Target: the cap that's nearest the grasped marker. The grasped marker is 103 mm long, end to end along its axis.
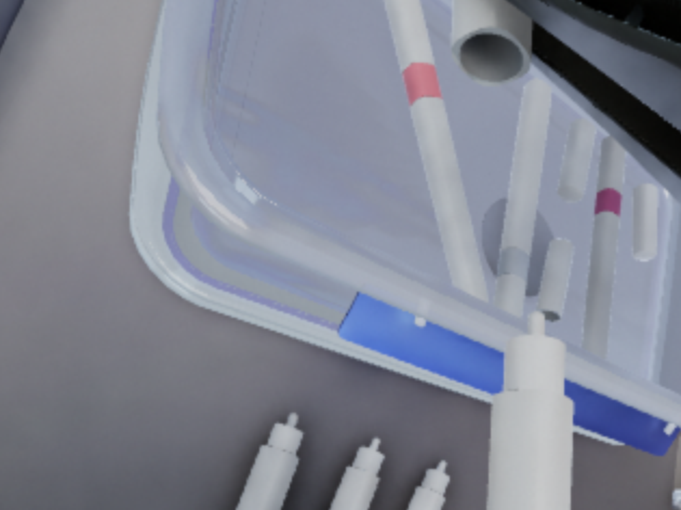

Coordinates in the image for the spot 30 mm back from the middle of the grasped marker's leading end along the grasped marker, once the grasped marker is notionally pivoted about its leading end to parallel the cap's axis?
[530, 485]

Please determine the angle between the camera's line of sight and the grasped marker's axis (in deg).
66.0°

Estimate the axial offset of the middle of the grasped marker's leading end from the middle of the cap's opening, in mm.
43.6 mm

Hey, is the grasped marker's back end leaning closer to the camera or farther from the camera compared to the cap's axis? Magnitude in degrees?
closer, 6.4°

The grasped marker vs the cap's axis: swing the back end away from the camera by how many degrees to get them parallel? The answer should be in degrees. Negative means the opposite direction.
6.4

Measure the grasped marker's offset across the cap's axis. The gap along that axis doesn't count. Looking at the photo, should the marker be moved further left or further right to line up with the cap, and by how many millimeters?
Further left, 9.3 mm

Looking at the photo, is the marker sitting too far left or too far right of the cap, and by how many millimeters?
Too far right, 9.3 mm

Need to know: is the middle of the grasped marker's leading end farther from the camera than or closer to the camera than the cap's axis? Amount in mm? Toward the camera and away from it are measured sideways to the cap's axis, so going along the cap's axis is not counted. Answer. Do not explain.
closer, 0.9 mm

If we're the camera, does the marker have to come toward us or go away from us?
away from us

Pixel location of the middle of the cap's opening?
[491, 58]

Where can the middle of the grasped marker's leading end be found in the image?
[536, 311]

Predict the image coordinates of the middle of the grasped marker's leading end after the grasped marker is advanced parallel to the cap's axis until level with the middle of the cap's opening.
[545, 59]

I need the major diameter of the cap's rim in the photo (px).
65 px

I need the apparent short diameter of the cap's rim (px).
48 px

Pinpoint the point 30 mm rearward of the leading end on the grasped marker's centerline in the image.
[529, 484]
